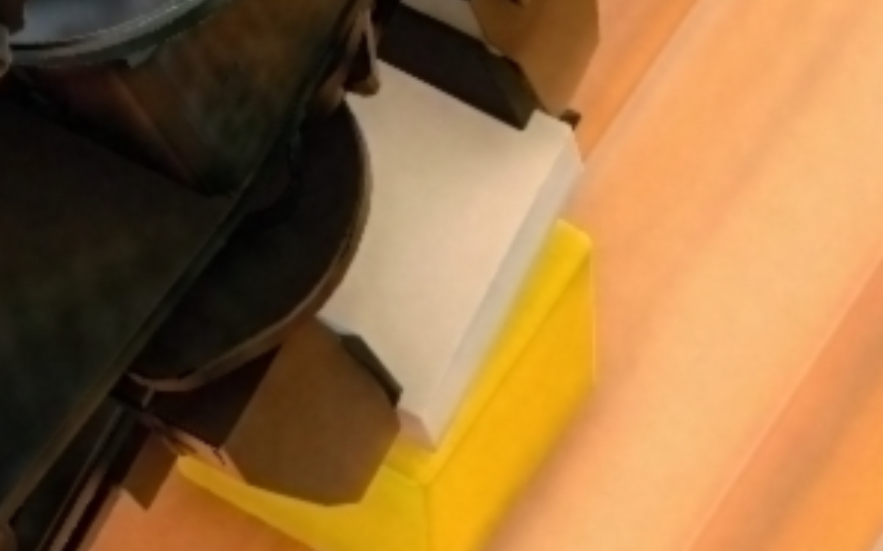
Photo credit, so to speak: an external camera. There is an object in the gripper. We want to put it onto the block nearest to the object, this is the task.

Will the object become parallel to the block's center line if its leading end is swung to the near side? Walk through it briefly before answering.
If it were straight, the object would be seen about 28° from end-on
It's seen about 16° from end-on
Its top leans 28 - 16 = 12° to the near side, so its leading end points to the far side
=> Yes
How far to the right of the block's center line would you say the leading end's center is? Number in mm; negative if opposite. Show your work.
Leading end at [366, 242], block at [373, 284]
Gap along the axis ≈ 8.6 mm
Pushed straight on, it lands at [371, 287]
Its miss has a component of 2.0 px left
Scale that way ≈ 11.1 px/mm
Offset = 2.0 / 11.1 = 0.2 mm
=> -0.2
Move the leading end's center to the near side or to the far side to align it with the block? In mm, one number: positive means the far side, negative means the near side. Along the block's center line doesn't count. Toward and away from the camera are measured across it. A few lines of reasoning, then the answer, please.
Leading end at [366, 242], block at [373, 284]
Gap along the axis ≈ 8.6 mm
Pushed straight on, it lands at [371, 287]
Its miss has a component of 3.0 px to the near side
Scale that way ≈ 9.82 px/mm
Offset = 3.0 / 9.82 = 0.3 mm
=> 0.3
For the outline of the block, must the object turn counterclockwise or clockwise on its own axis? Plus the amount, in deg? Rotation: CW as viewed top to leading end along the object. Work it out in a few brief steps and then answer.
Across its leading end, its midline runs from [291, 384] to [440, 102]
Matched to the block, that would run from [282, 379] to [450, 107]
So it's rolled about 4° counterclockwise
=> Clockwise, 4°
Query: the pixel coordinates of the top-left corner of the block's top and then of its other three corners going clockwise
[324, 87], [599, 234], [423, 488], [145, 334]
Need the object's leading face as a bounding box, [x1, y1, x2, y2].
[148, 34, 585, 455]
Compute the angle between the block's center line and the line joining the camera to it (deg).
28°
